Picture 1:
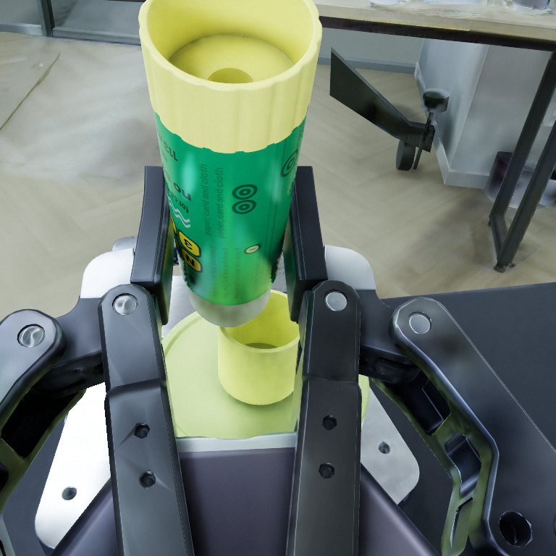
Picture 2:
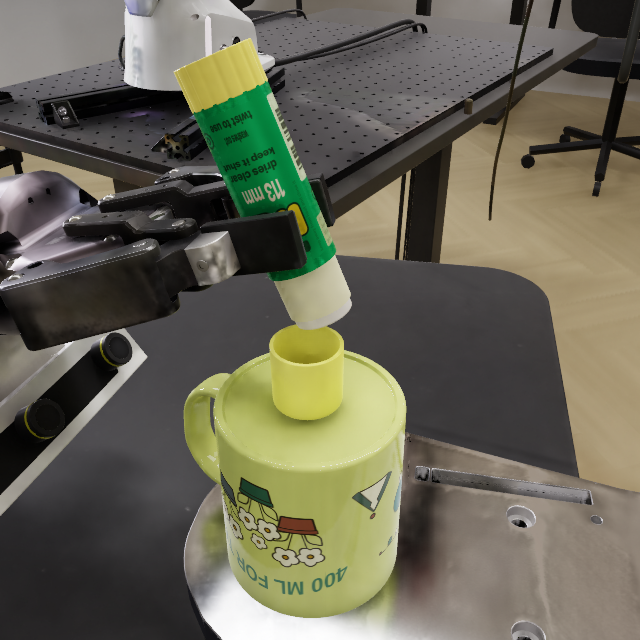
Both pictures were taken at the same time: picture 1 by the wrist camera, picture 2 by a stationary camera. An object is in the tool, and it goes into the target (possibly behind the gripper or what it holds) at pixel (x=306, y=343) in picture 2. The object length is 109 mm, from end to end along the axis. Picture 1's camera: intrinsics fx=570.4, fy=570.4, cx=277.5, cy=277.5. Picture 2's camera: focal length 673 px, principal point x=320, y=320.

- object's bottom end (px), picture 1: x=229, y=293
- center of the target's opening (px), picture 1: x=263, y=318
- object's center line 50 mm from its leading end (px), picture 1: x=229, y=214
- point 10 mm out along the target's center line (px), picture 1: x=264, y=297
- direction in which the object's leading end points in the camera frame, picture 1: [-0.08, 0.43, 0.90]
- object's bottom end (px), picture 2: x=324, y=314
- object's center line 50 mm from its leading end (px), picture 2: x=277, y=206
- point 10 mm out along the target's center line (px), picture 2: x=306, y=323
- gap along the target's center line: 7.9 mm
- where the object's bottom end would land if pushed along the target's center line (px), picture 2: x=324, y=330
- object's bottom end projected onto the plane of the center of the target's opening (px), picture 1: x=228, y=310

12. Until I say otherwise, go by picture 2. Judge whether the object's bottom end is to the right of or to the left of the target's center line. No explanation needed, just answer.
right

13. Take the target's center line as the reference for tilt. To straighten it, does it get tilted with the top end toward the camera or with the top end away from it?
Top toward

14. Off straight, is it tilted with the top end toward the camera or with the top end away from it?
Top away

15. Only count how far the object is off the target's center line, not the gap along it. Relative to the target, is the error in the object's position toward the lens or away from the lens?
Away from the lens

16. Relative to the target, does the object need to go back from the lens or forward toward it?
Forward toward the lens, 9.6 mm.

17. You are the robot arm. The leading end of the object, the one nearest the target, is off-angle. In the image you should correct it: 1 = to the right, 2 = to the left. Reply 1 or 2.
2

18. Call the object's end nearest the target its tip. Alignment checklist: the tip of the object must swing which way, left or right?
left
